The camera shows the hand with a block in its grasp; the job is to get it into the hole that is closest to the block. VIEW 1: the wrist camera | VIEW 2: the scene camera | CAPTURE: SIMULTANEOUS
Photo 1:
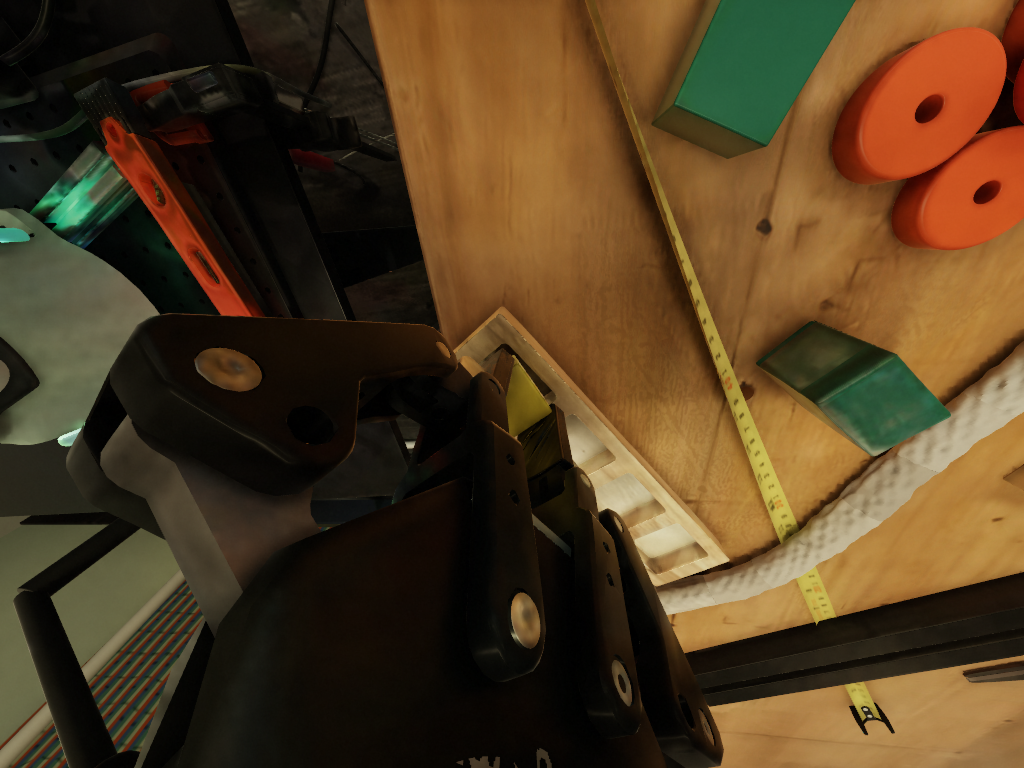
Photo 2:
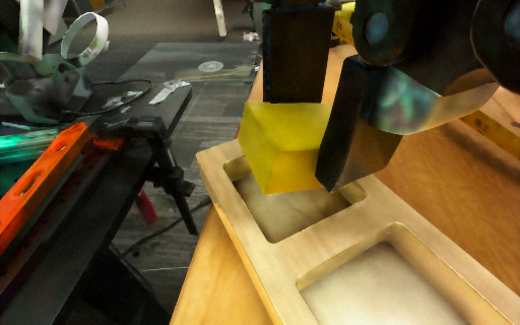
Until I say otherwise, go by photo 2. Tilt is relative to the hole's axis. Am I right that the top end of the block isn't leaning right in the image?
No
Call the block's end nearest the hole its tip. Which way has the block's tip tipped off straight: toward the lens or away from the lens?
Toward the lens, by 7.8°.
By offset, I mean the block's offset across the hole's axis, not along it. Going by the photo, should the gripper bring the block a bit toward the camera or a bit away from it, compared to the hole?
A bit toward the camera, 1.9 mm.
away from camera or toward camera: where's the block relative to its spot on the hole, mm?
away from camera, 1.9 mm
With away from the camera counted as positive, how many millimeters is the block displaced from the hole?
1.9 mm
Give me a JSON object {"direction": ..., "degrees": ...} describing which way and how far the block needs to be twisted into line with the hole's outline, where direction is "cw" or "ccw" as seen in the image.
{"direction": "ccw", "degrees": 8.2}
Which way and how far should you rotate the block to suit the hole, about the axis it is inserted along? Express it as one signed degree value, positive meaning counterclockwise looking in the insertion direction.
+8.2°
